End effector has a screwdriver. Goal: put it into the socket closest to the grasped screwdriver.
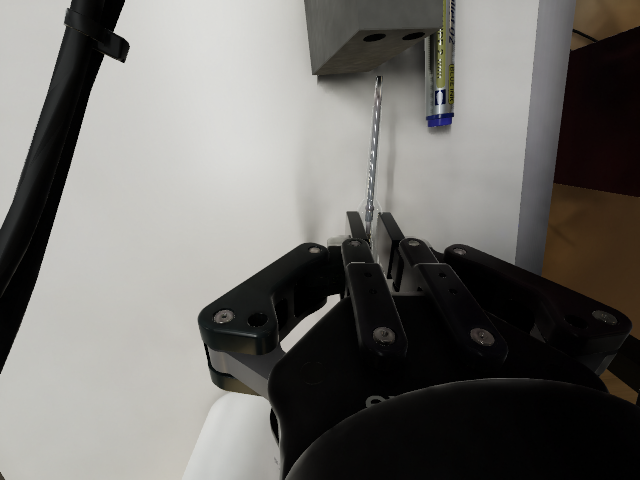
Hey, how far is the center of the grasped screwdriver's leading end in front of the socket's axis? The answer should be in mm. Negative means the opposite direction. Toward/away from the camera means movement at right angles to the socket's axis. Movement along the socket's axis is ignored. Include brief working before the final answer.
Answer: Leading end at [379, 76], socket at [374, 37]
Gap along the axis ≈ 16.2 mm
Pushed straight in, it lands at [377, 38]
Its miss has a component of 1.4 px away from the viewer
Scale that way ≈ 0.64 px/mm
Offset = 1.4 / 0.64 = 2.2 mm
Answer: -2.2
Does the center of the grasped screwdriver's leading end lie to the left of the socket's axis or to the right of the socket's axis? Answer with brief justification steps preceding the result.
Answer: Leading end at [379, 76], socket at [374, 37]
Gap along the axis ≈ 16.2 mm
Pushed straight in, it lands at [377, 38]
Its miss has a component of 3.4 px to the right
Scale that way ≈ 2.16 px/mm
Offset = 3.4 / 2.16 = 1.6 mm
Answer: Right
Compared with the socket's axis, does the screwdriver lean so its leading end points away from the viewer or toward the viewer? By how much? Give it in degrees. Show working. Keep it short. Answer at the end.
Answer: If it were straight, the screwdriver would be seen about 80° from end-on
It's seen about 77° from end-on
Its tail end leans 80 - 77 = 3° toward the viewer, so its leading end points away from the viewer
Answer: Away, 3°
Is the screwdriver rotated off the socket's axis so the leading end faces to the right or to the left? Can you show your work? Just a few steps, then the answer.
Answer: Leading end at [379, 76]
50 mm back along its center line: [371, 178]
If it were straight, that would be at [384, 177]
The difference has a component of 12.3 px to the left
At about 1.87 px/mm, that's 12.3 / 1.87 = 6.6 mm
Its tail end leans asin(6.6 / 50) = 8° that way, so its leading end points to the right
Answer: Right
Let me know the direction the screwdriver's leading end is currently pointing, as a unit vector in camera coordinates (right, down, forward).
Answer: [0.03, -0.96, -0.27]
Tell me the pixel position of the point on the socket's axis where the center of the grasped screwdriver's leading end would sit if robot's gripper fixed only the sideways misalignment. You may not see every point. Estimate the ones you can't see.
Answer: [376, 75]
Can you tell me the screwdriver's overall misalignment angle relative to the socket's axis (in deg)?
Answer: 9°
